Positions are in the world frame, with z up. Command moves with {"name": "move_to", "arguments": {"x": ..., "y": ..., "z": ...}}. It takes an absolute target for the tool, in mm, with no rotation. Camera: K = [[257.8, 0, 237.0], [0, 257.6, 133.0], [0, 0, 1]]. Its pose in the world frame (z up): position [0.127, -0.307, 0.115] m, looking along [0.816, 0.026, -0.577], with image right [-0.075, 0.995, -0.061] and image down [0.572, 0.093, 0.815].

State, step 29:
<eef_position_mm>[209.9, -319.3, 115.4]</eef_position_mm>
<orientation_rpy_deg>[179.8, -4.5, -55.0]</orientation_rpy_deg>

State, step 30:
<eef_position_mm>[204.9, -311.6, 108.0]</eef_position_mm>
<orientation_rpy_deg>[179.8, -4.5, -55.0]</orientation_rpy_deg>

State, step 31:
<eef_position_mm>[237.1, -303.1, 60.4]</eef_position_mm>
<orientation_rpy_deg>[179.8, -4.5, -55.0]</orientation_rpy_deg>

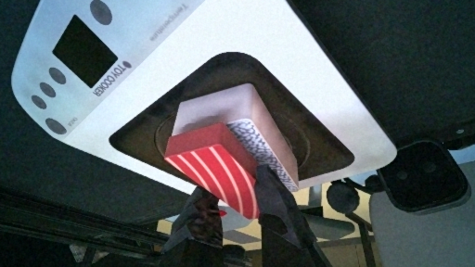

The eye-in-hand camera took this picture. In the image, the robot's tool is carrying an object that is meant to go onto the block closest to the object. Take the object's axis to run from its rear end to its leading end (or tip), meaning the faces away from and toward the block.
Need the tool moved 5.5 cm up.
{"name": "move_to", "arguments": {"x": 237.1, "y": -303.1, "z": 115.4}}

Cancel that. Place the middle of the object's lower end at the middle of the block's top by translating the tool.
{"name": "move_to", "arguments": {"x": 239.4, "y": -300.6, "z": 57.2}}

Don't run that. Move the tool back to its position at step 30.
{"name": "move_to", "arguments": {"x": 204.9, "y": -311.6, "z": 108.0}}
